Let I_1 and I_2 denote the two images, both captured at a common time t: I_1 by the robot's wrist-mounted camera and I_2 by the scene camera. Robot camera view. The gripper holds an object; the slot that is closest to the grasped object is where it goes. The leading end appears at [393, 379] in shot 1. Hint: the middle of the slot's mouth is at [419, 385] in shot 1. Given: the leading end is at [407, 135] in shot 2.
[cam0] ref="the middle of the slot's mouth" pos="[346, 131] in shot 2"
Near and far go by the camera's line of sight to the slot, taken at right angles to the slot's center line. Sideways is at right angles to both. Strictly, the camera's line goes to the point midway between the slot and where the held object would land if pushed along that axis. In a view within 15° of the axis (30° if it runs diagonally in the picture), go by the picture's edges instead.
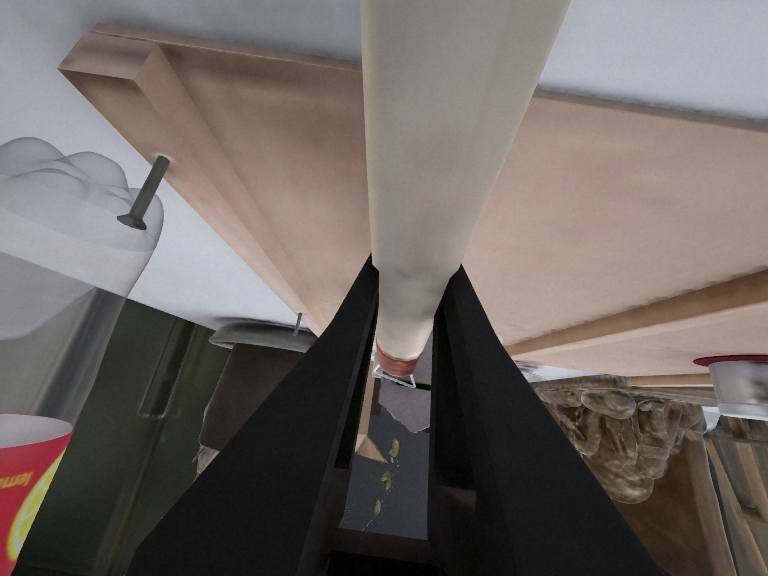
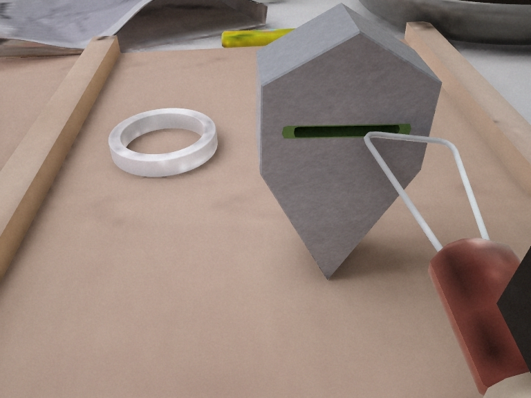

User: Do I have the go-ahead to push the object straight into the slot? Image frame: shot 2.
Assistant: No. Tilt the object's tail end 10° toward the camera, pivoting on its leading end. Twist it 11° counterclockwise, as seen from its tail end. Shift the object 16.9 mm left and 11.0 mm toward the camera. Then push it straight in.
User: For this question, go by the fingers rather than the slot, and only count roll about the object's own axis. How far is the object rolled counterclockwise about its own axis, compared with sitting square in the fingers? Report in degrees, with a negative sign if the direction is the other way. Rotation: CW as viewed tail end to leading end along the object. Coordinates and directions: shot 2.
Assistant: -14
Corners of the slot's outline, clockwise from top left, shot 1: [396, 378], [442, 387], [442, 392], [395, 384]
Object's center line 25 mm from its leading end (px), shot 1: [395, 372]
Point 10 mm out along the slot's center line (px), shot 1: [421, 385]
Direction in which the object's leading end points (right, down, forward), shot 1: [-0.01, 0.49, 0.87]
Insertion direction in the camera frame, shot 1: [-0.04, 0.34, 0.94]
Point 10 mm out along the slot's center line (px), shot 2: [353, 146]
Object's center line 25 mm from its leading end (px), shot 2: [433, 188]
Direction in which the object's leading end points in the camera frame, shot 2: [-0.12, -0.72, 0.68]
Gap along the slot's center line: 2.2 mm
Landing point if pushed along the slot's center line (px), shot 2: [405, 132]
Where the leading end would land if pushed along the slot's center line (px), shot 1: [393, 380]
